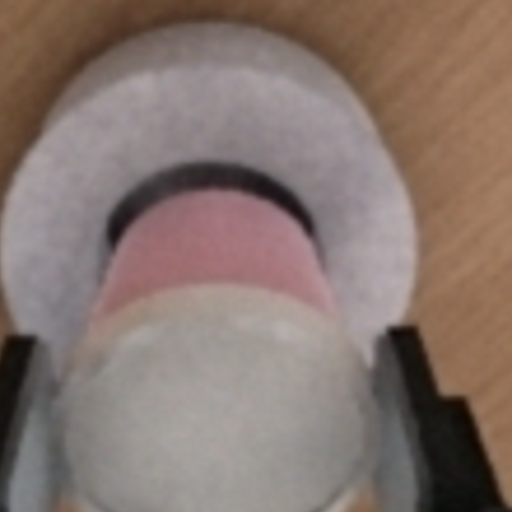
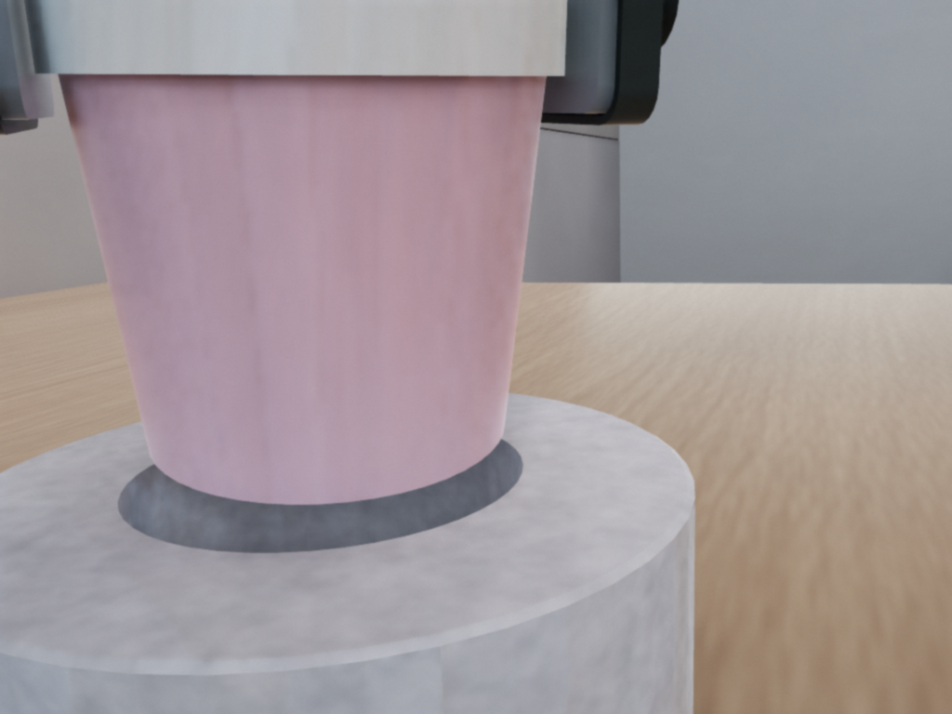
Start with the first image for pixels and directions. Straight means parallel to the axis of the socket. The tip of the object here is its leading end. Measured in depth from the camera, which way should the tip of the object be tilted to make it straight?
Away from the camera
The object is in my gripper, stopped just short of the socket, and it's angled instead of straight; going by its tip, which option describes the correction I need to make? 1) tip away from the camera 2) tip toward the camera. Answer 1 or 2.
1
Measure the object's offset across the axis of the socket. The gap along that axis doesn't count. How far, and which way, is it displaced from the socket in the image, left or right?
1.0 mm right
